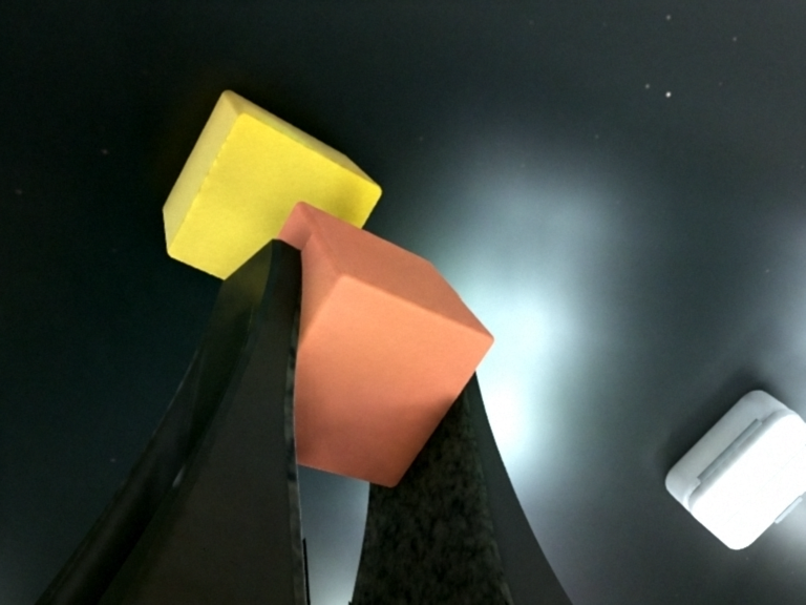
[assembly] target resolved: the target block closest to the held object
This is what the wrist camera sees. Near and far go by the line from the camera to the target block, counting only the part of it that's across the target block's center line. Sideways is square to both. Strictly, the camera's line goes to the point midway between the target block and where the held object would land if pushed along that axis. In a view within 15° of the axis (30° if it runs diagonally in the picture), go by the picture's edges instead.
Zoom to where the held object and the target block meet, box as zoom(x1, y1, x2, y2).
zoom(20, 90, 470, 540)
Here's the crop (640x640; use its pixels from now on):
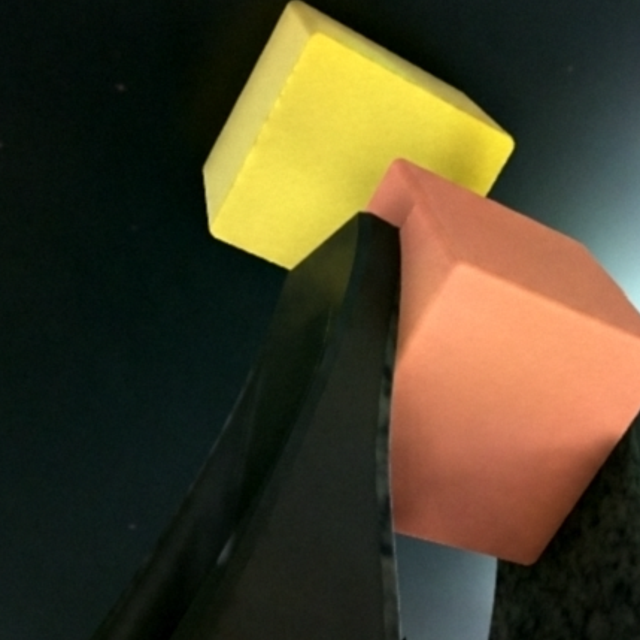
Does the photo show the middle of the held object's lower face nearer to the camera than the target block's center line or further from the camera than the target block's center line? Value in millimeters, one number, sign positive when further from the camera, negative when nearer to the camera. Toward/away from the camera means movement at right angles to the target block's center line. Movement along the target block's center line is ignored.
14.1
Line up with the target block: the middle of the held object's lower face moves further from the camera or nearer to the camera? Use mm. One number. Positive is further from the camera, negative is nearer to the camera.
-14.1
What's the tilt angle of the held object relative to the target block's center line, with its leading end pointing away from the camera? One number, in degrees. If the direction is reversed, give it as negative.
-6
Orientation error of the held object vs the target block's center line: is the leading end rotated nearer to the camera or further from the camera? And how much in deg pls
6° nearer
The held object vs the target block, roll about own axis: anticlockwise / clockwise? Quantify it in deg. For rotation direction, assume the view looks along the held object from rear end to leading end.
1° anticlockwise
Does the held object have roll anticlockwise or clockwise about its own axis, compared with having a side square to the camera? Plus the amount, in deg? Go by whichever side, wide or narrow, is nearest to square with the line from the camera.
35° anticlockwise
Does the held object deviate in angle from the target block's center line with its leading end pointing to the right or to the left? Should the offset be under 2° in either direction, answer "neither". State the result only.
neither
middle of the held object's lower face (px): x=434, y=303
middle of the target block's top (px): x=367, y=186
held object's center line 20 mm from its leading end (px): x=475, y=376
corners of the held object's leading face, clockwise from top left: x=394, y=152, x=585, y=244, x=467, y=428, x=274, y=365
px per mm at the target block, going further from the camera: 6.3
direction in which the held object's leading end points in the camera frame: [-0.35, -0.47, 0.81]
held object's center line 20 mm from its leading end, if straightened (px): x=469, y=365
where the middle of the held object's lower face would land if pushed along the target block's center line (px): x=410, y=259
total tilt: 6°
